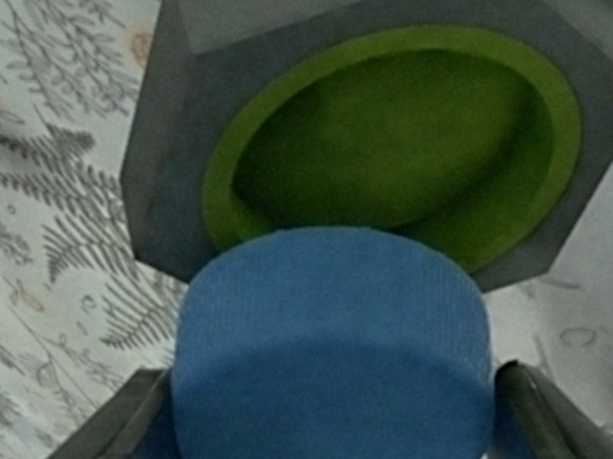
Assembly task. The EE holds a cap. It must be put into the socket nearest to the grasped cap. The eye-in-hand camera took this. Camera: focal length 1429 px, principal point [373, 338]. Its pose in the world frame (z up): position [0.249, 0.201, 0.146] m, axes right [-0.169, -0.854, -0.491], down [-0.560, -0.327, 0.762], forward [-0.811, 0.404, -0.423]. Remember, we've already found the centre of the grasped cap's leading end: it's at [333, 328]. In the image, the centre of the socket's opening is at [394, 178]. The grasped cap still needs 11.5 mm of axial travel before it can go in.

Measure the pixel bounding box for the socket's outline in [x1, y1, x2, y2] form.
[229, 49, 553, 287]
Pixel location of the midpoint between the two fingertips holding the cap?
[332, 319]
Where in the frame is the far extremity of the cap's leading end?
[363, 416]
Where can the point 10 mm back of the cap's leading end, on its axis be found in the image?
[332, 407]
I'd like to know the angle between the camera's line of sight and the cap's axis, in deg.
51.6
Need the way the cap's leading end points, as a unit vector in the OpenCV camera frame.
[0.00, -0.79, 0.62]
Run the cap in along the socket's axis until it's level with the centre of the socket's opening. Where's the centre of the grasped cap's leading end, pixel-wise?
[310, 247]
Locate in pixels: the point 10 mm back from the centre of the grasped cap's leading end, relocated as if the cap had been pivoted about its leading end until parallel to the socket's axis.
[355, 405]
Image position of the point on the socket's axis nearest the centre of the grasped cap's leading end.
[422, 260]
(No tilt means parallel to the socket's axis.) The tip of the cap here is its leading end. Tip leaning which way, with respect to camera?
Away from the camera.
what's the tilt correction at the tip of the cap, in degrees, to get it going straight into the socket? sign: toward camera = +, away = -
+3.6°
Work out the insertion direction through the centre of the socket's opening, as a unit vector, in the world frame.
[0.00, 0.69, -0.72]
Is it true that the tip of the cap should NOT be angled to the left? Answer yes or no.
no
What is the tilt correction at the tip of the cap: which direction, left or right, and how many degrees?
Left, 12.9°
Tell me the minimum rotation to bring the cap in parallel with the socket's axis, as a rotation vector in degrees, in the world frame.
[13, -2, -2]
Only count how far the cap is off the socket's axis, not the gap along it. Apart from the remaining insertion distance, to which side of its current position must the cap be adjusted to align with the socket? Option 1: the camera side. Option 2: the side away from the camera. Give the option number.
1
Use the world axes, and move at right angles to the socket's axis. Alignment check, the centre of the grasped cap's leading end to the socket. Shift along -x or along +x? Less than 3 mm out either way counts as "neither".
+x
